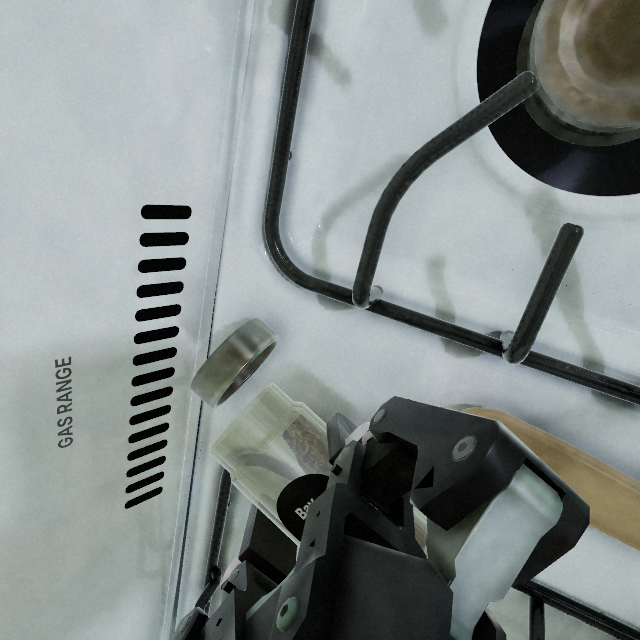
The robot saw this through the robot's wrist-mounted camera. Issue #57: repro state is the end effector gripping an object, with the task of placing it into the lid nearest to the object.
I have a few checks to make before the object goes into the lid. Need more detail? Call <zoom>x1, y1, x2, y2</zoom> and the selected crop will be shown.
<zoom>120, 270, 390, 540</zoom>
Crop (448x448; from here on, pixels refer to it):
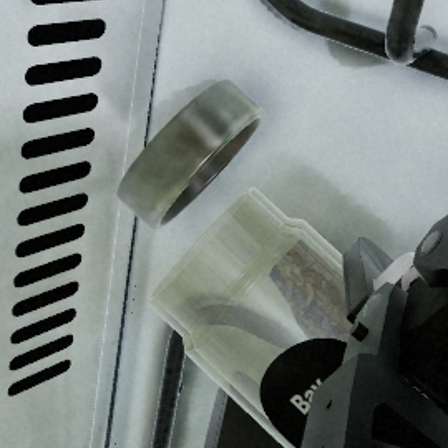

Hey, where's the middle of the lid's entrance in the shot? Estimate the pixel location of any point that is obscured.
(211, 171)

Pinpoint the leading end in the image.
(201, 243)

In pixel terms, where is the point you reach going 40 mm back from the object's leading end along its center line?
(320, 353)

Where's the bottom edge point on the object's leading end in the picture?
(147, 302)

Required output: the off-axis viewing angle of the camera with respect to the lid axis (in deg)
84 deg

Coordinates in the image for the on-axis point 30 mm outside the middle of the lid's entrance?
(293, 246)

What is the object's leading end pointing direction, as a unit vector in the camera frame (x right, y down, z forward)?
[-0.75, -0.66, 0.09]

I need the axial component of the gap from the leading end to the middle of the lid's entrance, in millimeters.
11.7 mm

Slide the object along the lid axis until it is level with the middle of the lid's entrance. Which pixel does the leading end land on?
(167, 211)

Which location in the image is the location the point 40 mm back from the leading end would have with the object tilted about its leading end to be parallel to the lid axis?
(320, 352)

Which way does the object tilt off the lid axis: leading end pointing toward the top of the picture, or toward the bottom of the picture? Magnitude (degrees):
0 deg

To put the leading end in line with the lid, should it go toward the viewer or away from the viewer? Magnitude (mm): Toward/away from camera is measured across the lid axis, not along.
Hard to tell from this view: somewhere between 8.0 mm away and 25.0 mm away. I'd look again from closer, or from another side.
